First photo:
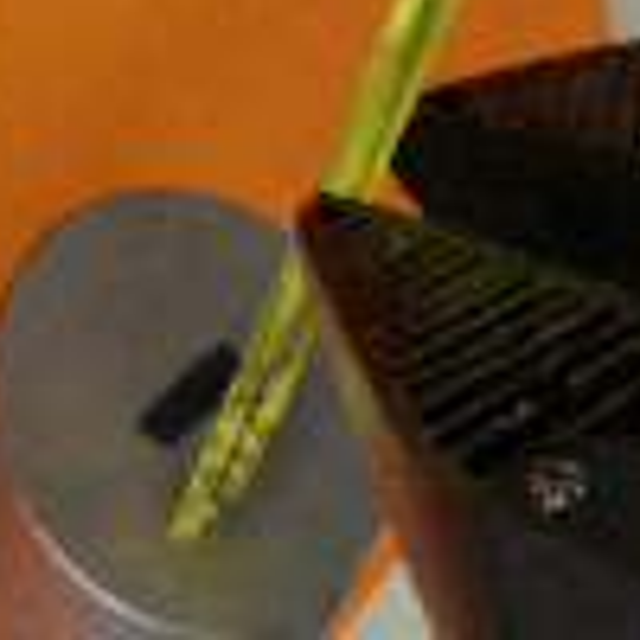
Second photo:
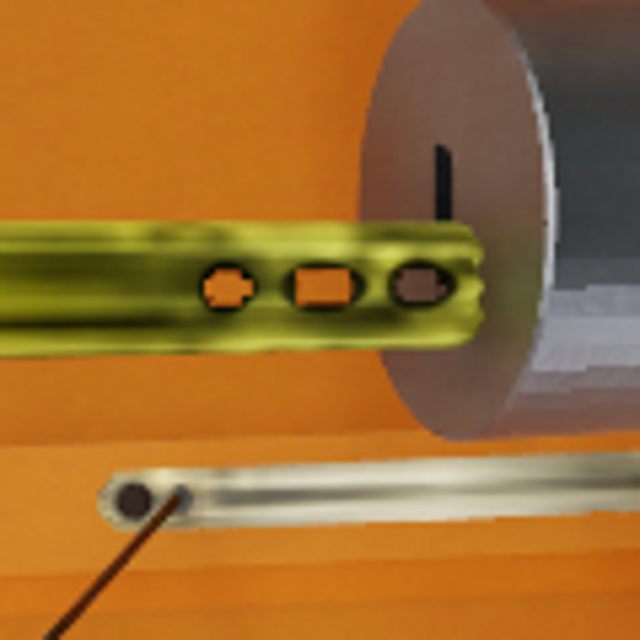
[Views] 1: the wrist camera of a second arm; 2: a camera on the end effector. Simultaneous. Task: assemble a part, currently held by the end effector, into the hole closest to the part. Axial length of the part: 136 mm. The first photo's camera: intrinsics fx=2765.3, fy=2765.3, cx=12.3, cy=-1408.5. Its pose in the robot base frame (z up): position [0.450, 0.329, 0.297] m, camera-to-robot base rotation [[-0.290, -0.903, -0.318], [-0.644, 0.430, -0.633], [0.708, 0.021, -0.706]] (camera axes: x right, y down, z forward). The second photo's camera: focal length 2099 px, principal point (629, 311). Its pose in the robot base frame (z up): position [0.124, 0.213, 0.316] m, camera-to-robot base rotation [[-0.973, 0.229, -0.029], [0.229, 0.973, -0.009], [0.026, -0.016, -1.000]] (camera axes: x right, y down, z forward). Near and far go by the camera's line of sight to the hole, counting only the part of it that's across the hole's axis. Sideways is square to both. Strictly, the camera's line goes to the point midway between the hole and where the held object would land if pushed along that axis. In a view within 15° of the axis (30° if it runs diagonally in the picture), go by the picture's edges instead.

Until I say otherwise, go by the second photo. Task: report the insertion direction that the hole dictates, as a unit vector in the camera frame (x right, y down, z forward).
[0.87, -0.03, 0.50]
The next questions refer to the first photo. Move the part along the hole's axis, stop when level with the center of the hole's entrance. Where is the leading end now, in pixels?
(209, 513)
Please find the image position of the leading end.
(211, 511)
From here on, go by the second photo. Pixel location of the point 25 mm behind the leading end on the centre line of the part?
(260, 287)
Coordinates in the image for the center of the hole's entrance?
(443, 215)
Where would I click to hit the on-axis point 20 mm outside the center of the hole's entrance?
(276, 216)
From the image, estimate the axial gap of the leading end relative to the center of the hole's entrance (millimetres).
0.6
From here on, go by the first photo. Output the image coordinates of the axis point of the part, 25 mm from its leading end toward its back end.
(259, 398)
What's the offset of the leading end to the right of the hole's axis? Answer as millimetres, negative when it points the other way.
7.3
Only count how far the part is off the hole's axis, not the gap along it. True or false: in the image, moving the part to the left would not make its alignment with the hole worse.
True
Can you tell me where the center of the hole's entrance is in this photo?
(193, 395)
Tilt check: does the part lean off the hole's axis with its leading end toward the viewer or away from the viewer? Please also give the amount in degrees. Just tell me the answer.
1 degree toward
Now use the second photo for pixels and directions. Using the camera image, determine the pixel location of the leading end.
(480, 285)
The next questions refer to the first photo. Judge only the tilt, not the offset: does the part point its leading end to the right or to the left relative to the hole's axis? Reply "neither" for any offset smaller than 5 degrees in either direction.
neither
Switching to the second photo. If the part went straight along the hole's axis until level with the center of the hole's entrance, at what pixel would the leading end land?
(485, 284)
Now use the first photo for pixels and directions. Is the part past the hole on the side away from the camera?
No
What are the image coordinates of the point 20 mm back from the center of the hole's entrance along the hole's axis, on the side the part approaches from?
(231, 310)
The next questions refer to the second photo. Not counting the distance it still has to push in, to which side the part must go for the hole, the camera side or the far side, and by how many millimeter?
To the far side, 10.4 mm.
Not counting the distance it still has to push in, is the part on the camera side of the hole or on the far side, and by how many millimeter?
On the camera side, 10.4 mm.
